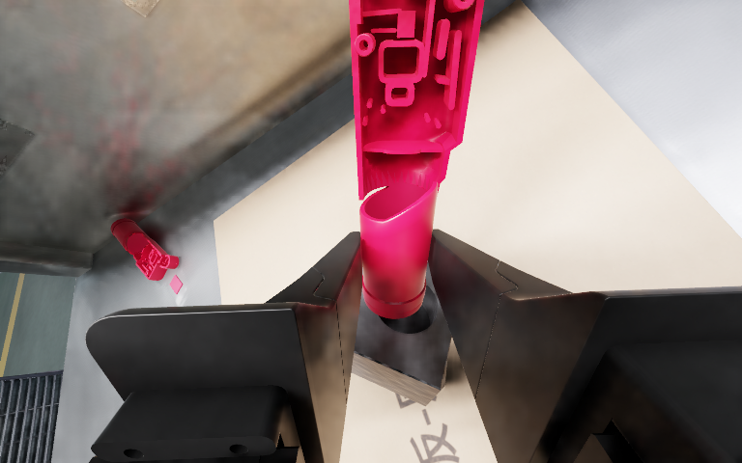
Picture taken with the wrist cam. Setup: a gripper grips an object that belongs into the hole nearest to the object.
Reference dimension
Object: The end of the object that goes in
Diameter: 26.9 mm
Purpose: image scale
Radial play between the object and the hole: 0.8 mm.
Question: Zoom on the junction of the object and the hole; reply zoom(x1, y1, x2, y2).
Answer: zoom(240, 70, 580, 410)
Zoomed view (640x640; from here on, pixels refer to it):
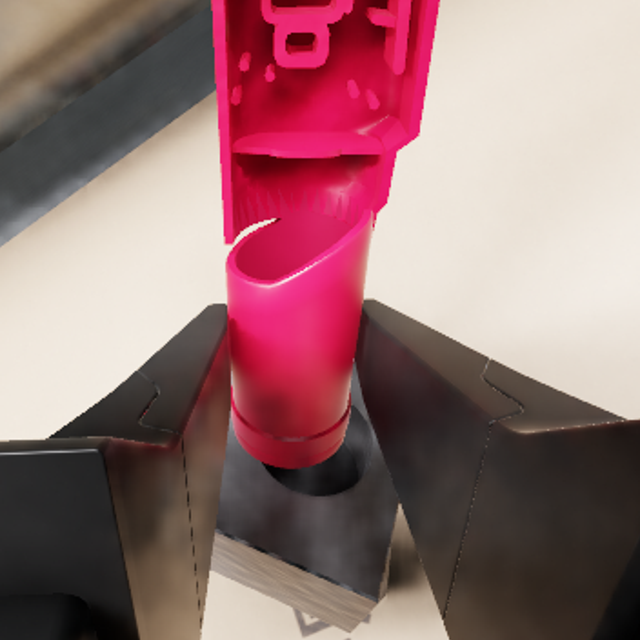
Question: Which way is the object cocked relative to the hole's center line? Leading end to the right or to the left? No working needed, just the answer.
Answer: Right
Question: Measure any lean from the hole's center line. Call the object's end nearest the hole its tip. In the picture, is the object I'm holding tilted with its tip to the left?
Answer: No
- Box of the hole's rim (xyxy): [255, 387, 373, 496]
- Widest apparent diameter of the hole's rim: 121 px
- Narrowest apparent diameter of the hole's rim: 106 px
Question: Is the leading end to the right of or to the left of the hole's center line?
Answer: Left
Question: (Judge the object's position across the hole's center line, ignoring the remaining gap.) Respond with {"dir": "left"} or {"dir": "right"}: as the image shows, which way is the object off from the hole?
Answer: {"dir": "left"}
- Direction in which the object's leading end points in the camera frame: [0.02, 0.81, 0.59]
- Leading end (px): [289, 423]
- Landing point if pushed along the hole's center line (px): [286, 436]
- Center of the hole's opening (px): [313, 437]
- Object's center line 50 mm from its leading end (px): [296, 233]
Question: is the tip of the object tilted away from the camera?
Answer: no
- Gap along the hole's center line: 6.1 mm
